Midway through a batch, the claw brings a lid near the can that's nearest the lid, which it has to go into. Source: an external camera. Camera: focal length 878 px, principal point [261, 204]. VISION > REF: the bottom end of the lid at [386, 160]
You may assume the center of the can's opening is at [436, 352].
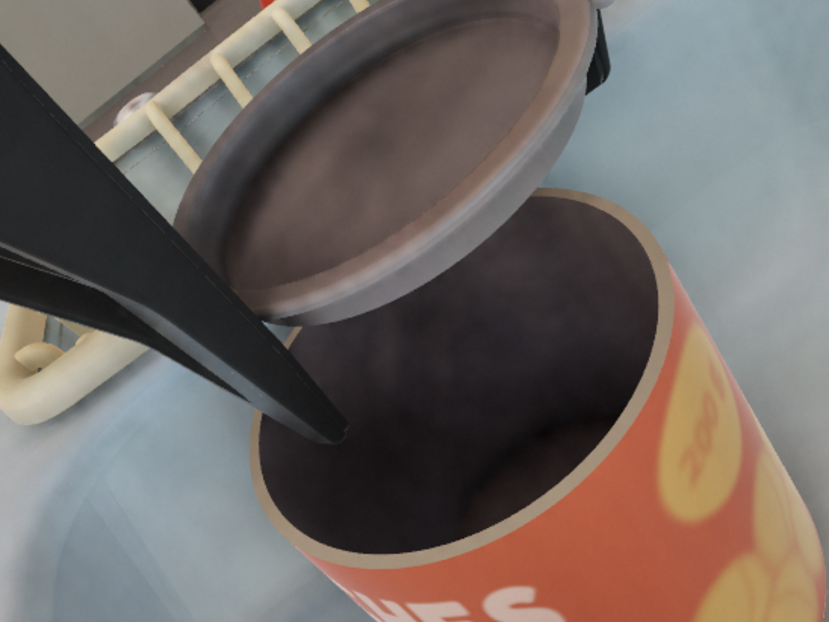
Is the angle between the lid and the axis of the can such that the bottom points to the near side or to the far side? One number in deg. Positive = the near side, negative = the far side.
-3
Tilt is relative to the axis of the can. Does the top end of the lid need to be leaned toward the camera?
No
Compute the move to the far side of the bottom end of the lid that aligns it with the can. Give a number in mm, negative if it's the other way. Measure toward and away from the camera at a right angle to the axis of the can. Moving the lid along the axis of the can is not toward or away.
-15.3
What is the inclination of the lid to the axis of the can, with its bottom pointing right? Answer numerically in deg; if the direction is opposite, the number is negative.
2
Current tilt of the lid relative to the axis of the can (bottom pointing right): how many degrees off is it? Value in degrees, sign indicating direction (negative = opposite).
2
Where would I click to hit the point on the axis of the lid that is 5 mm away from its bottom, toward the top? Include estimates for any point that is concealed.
[367, 135]
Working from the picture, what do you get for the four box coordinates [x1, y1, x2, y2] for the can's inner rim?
[260, 199, 657, 554]
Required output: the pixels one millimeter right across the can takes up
7.5
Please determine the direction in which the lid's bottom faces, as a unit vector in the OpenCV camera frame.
[0.61, 0.67, 0.44]
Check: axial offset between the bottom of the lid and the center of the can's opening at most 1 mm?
no
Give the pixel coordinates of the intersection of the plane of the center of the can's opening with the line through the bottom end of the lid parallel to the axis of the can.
[457, 257]
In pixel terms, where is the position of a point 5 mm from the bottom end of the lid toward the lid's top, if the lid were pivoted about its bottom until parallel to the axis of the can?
[367, 134]
